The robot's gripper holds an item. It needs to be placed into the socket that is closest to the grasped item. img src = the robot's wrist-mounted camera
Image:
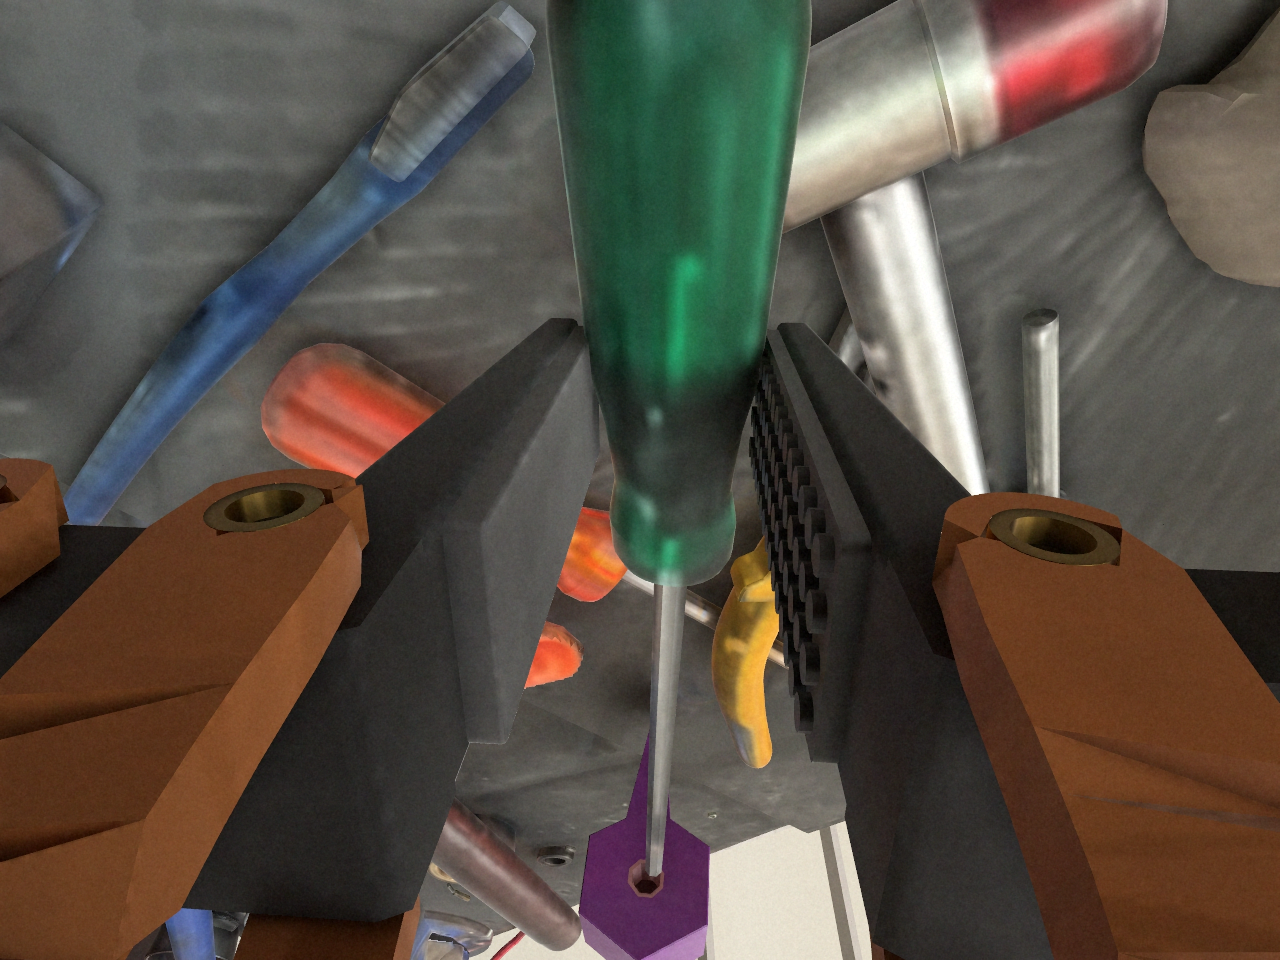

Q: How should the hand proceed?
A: Swing the item's tail end 3 degrees to the near side, pivoting on its leading end. Shift the item 0.0025 m left and 0.0048 m to the far side. Then push it straight in.

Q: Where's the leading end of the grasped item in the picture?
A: [653, 868]

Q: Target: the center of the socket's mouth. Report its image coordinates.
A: [645, 878]

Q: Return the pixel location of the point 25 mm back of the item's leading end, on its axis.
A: [654, 830]

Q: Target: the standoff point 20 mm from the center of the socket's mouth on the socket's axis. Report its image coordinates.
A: [645, 854]

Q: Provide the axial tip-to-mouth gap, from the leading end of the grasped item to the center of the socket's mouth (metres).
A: 0.0223

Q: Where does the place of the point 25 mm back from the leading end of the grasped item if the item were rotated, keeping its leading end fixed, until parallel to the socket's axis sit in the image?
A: [653, 835]

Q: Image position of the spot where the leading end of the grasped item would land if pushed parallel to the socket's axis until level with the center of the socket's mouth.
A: [654, 894]
